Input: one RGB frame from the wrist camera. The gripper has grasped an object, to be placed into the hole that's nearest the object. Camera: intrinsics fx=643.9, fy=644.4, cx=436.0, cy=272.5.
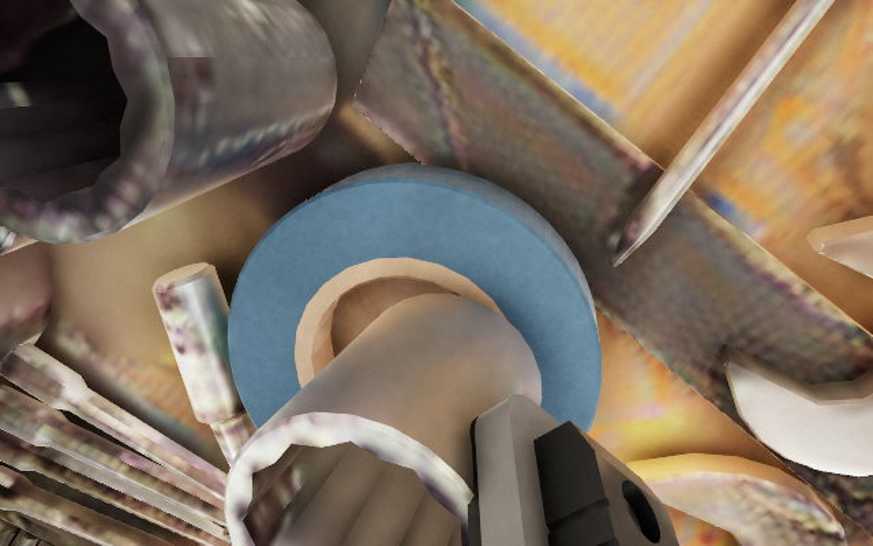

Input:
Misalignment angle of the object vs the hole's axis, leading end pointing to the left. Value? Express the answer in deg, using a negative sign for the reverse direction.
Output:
-6
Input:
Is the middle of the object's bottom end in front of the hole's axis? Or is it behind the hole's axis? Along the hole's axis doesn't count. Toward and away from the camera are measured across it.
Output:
in front
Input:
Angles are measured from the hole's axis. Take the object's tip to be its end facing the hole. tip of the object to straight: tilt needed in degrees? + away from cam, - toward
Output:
+3°
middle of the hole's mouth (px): [405, 368]
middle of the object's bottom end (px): [447, 381]
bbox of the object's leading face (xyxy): [359, 293, 542, 463]
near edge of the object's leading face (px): [480, 302]
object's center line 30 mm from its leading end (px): [384, 491]
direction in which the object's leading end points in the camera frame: [0.28, -0.32, 0.91]
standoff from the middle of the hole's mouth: 3.8 mm
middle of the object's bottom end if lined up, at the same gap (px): [400, 378]
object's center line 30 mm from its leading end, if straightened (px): [409, 494]
